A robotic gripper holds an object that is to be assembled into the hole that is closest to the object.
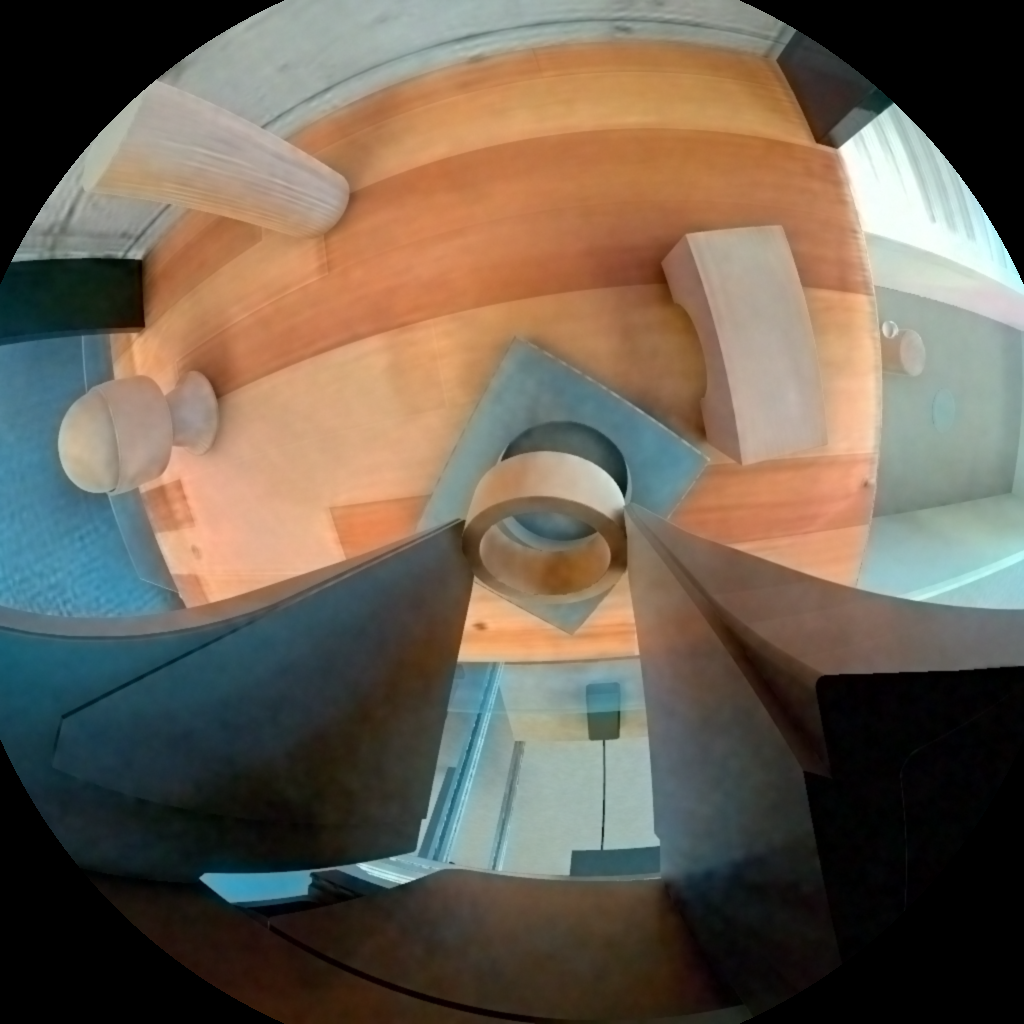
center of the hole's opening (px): (561, 490)
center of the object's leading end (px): (548, 513)
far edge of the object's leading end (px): (539, 560)
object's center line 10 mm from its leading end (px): (546, 542)
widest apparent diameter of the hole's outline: 139 px
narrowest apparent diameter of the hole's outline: 132 px
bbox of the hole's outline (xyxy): [492, 420, 631, 553]
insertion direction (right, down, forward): [0.16, -0.36, 0.92]
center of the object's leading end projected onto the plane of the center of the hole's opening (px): (551, 496)

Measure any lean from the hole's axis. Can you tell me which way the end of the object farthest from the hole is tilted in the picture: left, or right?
Right

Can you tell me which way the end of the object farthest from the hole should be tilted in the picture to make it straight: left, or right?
Left

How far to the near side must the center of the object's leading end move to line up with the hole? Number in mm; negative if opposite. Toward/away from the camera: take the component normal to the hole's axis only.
2.3

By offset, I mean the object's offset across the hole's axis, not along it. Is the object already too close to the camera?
No

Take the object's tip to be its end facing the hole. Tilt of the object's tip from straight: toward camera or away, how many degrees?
Toward, 23°
